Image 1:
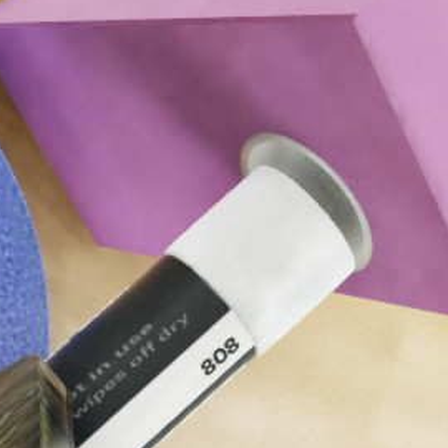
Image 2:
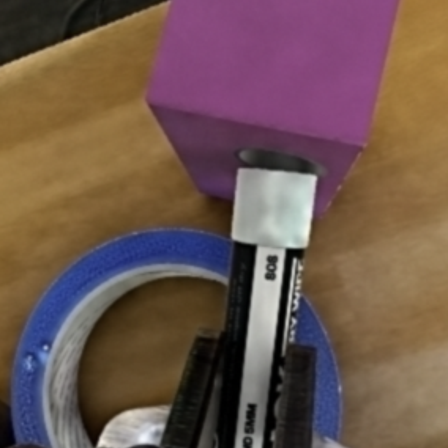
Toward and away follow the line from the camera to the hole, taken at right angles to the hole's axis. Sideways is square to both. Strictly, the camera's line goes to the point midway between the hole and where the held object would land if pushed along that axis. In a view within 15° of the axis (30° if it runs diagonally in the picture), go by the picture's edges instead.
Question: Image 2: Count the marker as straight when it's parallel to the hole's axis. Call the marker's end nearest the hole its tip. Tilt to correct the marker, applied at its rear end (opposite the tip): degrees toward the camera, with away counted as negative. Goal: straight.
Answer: 12°
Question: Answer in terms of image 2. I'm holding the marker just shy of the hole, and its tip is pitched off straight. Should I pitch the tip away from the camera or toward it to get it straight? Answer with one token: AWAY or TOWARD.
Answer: AWAY
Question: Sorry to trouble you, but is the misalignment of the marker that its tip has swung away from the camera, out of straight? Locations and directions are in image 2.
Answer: No
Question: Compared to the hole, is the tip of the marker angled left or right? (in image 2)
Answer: Left.
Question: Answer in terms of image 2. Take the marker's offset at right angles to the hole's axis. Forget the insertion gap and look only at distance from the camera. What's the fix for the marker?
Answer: Move it away from the camera.
